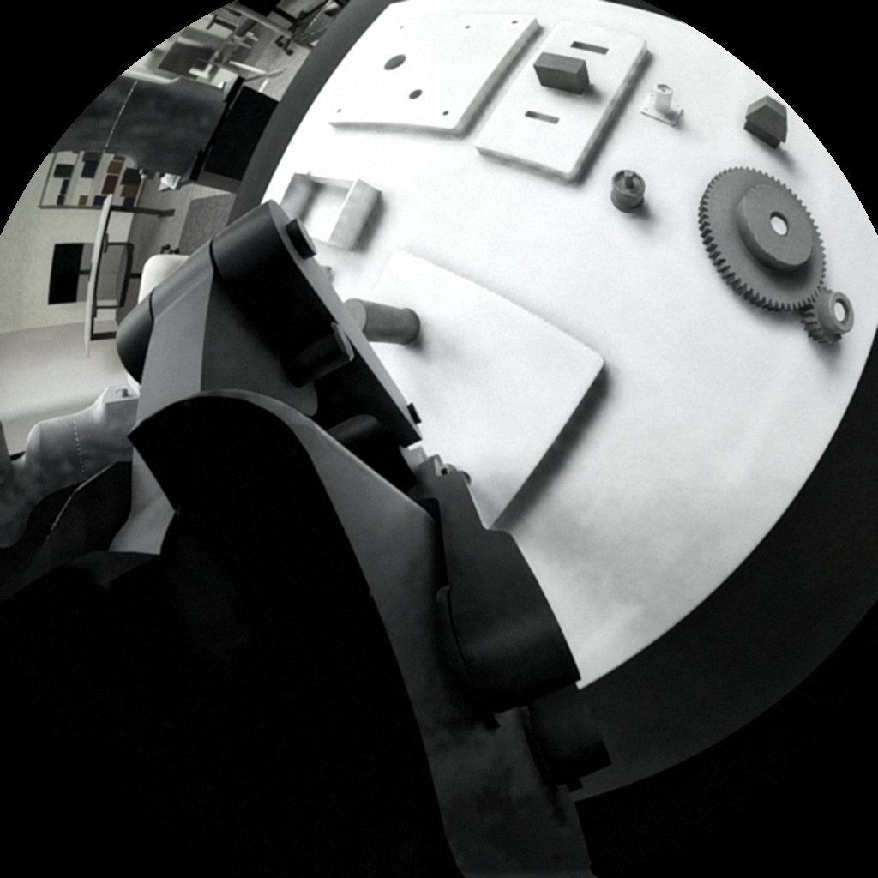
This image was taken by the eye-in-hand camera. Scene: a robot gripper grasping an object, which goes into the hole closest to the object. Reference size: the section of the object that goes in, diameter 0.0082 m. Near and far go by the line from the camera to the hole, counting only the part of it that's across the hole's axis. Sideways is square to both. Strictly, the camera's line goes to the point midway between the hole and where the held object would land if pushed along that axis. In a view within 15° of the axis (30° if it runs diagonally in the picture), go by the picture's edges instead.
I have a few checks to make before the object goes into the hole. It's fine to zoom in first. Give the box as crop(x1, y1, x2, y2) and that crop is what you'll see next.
crop(420, 420, 520, 520)
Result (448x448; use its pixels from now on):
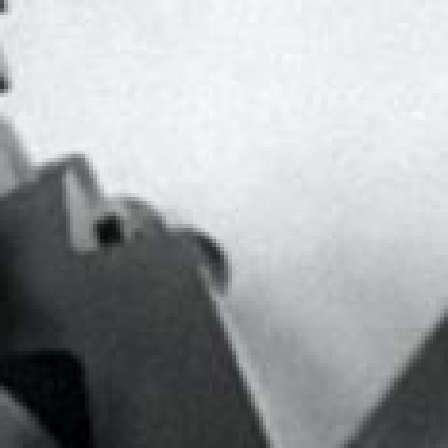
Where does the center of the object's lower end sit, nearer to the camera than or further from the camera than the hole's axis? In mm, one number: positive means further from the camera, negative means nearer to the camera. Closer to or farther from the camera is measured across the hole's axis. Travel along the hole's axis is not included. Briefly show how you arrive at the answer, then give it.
Leading end at (128, 232), hole at (185, 271)
Gap along the axis ≈ 1.7 mm
Pushed straight in, it lands at (136, 228)
Its miss has a component of 14.8 px further from the camera
Scale that way ≈ 8.88 px/mm
Offset = 14.8 / 8.88 = 1.7 mm
Final answer: 1.7
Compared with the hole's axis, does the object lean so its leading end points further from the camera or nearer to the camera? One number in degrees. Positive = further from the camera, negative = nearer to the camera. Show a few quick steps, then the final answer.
Leading end at (128, 232)
10 mm back along its center line: (99, 272)
If it were straight, that would be at (81, 263)
The difference has a component of 8.5 px nearer to the camera
At about 9.24 px/mm, that's 8.5 / 9.24 = 0.9 mm
Its rear end leans asin(0.9 / 10) = 5° that way, so its leading end points further from the camera
Final answer: 5
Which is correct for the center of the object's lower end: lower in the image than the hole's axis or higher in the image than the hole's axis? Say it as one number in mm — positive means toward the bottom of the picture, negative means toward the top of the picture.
-6.3
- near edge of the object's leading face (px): (160, 209)
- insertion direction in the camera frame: [0.46, -0.20, 0.87]
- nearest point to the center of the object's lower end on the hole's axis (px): (178, 277)
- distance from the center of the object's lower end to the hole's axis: 6.5 mm
